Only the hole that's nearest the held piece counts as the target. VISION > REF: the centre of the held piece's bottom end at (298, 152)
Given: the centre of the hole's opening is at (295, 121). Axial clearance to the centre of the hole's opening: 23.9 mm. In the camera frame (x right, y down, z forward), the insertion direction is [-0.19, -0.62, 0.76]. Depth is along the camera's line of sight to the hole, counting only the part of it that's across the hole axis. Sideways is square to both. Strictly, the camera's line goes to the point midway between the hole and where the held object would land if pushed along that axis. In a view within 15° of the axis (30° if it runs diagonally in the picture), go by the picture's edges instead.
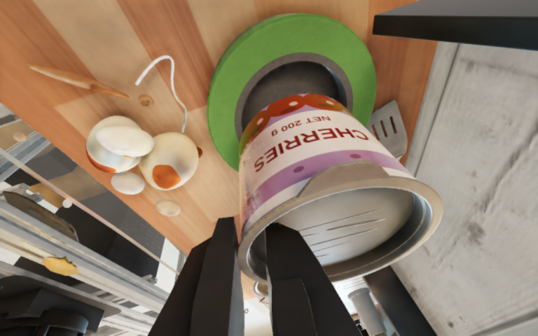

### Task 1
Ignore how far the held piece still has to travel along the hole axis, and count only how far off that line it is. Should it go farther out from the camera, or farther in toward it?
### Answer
Farther in toward the camera, 2.3 mm.
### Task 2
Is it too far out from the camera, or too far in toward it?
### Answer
Too far out from the camera, 2.3 mm.
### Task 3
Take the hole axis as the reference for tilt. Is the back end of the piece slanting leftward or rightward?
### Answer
It slants leftward.
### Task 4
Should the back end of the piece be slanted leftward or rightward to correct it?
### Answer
It should be slanted rightward.
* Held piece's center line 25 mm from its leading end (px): (311, 185)
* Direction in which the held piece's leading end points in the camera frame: [-0.12, -0.65, 0.75]
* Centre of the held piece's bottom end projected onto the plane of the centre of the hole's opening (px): (286, 131)
